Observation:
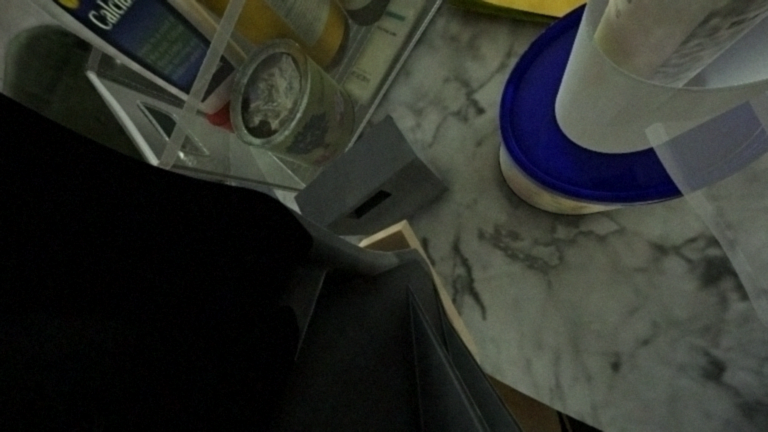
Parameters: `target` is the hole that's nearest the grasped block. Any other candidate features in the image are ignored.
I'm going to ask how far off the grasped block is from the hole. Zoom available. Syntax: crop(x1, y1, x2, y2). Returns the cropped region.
crop(280, 140, 430, 290)
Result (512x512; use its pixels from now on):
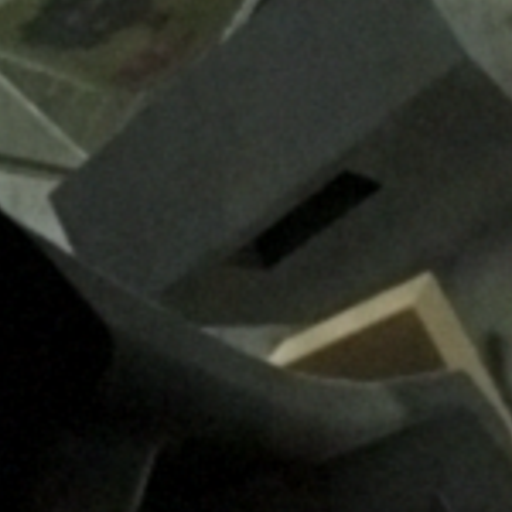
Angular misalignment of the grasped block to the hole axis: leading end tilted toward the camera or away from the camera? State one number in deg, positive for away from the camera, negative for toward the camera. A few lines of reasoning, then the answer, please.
If it were straight, the grasped block would be seen about 78° from end-on
It's seen about 100° from end-on
Its rear end leans 100 - 78 = 22° away from the camera, so its leading end points toward the camera
=> -22
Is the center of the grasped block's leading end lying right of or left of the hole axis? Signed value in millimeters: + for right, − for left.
-2.1
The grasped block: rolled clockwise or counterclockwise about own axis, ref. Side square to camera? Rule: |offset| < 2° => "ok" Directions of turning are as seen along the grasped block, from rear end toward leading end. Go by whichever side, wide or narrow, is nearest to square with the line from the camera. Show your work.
Across its leading end, its midline runs from [266, 359] to [422, 285]
Square to the camera, that would run from [259, 370] to [421, 277]
So it's rolled about 23° counterclockwise
=> counterclockwise
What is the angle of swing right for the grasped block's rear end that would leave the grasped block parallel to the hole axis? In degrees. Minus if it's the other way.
-1
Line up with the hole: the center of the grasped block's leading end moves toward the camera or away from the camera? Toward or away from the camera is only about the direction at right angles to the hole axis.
away
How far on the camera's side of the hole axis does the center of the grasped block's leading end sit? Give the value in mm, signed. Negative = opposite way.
15.6
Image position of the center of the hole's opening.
[303, 224]
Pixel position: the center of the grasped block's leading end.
[340, 323]
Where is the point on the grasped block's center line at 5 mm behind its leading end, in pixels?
[359, 356]
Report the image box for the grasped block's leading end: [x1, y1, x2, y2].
[246, 269, 430, 381]
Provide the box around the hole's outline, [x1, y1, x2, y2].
[217, 169, 384, 270]
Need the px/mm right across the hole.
6.3
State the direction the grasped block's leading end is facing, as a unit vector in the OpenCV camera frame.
[-0.49, -0.87, -0.12]
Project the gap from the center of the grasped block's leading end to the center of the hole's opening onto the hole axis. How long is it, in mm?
20.4 mm
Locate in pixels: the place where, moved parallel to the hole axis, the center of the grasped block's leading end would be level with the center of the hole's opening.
[271, 197]
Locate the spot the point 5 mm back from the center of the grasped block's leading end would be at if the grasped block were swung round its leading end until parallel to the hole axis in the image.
[359, 356]
